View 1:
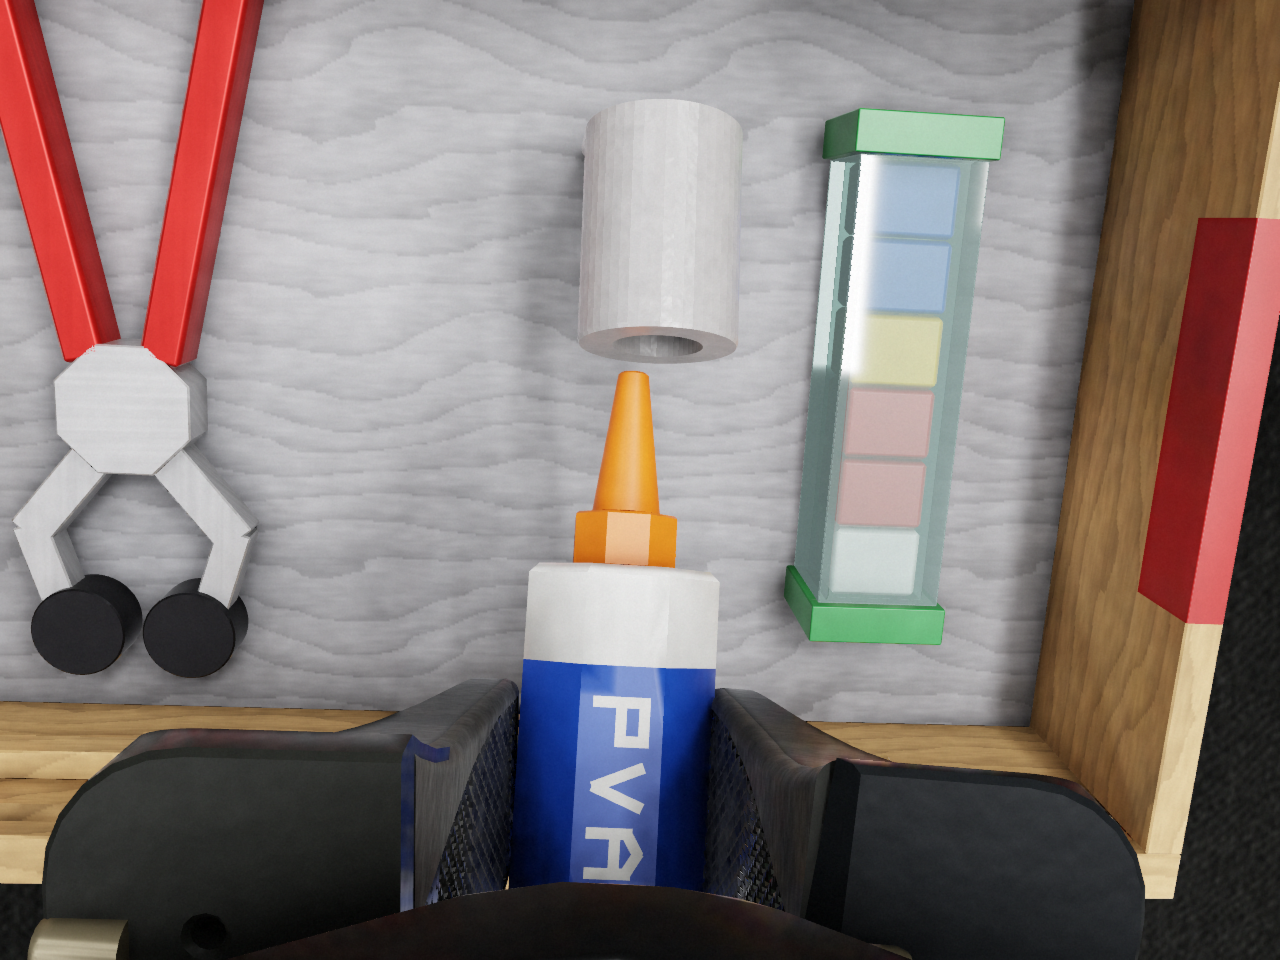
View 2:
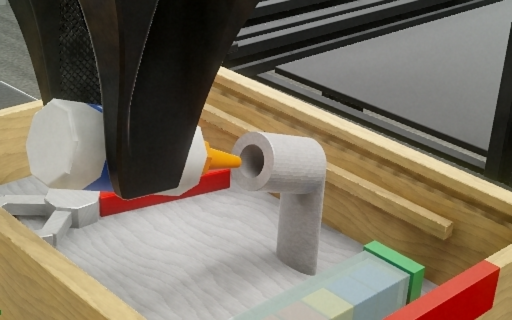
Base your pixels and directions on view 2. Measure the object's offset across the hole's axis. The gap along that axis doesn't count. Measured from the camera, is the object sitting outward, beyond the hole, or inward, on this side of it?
Outward
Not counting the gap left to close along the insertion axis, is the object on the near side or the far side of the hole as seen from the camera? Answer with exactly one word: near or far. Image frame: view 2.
far
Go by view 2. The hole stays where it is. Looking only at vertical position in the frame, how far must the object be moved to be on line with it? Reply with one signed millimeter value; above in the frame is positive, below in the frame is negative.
+0.8 mm
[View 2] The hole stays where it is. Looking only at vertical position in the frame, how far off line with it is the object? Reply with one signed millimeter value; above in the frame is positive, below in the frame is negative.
-0.8 mm
